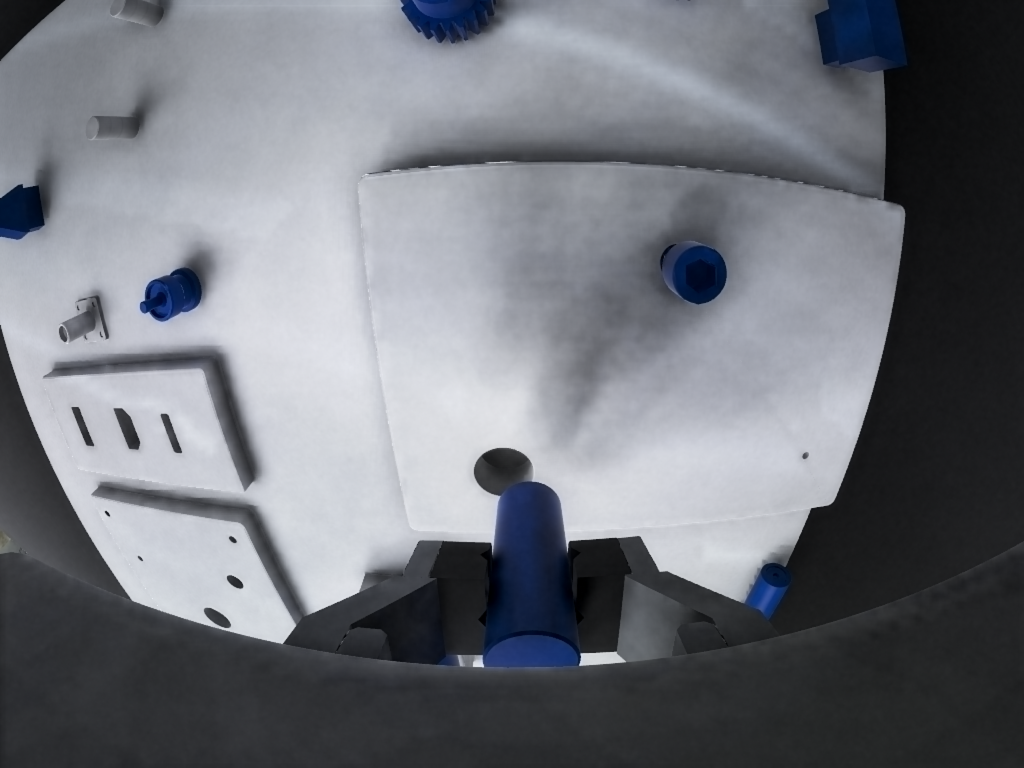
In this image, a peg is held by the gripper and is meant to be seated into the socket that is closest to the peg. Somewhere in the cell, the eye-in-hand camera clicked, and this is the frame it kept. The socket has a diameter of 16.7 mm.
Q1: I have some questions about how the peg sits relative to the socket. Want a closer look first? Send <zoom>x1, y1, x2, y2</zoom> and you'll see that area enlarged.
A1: <zoom>350, 338, 780, 768</zoom>
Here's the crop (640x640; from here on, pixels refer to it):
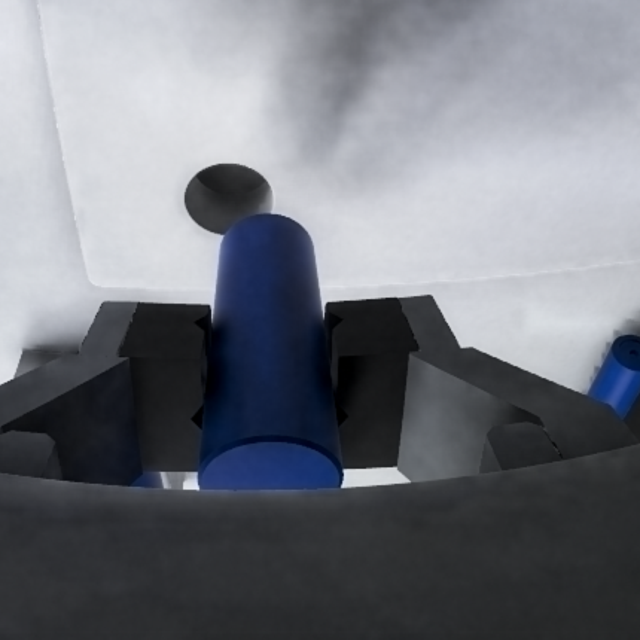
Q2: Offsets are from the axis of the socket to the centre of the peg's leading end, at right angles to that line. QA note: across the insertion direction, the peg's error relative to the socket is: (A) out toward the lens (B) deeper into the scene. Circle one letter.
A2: A
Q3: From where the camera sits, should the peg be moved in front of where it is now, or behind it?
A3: behind
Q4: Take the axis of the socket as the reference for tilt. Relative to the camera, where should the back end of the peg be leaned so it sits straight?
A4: Away from the camera
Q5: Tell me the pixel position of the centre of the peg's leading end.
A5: (266, 253)
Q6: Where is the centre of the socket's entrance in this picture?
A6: (229, 200)
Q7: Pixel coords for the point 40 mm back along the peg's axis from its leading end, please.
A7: (269, 427)
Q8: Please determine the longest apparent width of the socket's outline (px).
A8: 89 px
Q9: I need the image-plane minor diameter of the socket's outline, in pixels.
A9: 71 px
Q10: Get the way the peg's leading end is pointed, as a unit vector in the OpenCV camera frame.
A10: [0.02, -0.29, 0.96]
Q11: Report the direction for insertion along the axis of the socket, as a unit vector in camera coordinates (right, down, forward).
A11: [0.02, -0.42, 0.91]
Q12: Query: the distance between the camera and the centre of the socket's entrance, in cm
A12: 12.8 cm
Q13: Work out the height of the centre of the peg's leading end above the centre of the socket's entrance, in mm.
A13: 16.1 mm
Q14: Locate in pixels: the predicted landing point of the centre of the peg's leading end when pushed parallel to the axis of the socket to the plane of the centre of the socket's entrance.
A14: (266, 197)
